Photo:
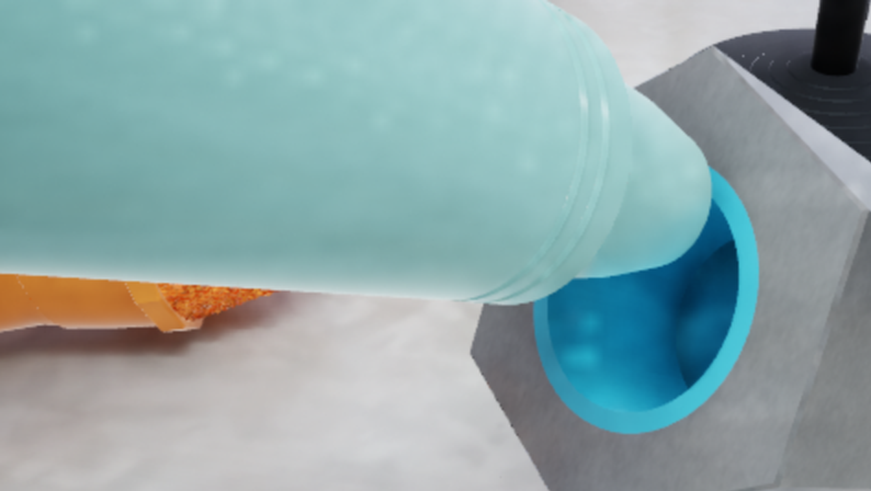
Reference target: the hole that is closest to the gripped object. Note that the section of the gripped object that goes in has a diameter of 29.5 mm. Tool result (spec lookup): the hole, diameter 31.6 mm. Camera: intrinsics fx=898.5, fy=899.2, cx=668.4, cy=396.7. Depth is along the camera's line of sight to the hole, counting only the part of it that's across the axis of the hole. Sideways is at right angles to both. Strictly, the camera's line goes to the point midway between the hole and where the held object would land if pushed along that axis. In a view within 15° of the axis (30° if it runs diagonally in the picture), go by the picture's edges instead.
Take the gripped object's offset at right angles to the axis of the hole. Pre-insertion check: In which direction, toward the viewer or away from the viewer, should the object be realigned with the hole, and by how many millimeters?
Away from the viewer, 0.8 mm

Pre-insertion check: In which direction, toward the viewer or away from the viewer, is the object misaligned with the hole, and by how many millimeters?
Toward the viewer, 0.8 mm

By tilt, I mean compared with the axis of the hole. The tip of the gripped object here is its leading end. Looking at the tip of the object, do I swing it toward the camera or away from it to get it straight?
Toward

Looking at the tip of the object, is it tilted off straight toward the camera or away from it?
Away

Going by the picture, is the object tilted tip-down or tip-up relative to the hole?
tip-up

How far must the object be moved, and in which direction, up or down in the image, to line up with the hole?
12.0 mm down

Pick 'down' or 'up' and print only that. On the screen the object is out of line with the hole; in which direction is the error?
up

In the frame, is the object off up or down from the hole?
up
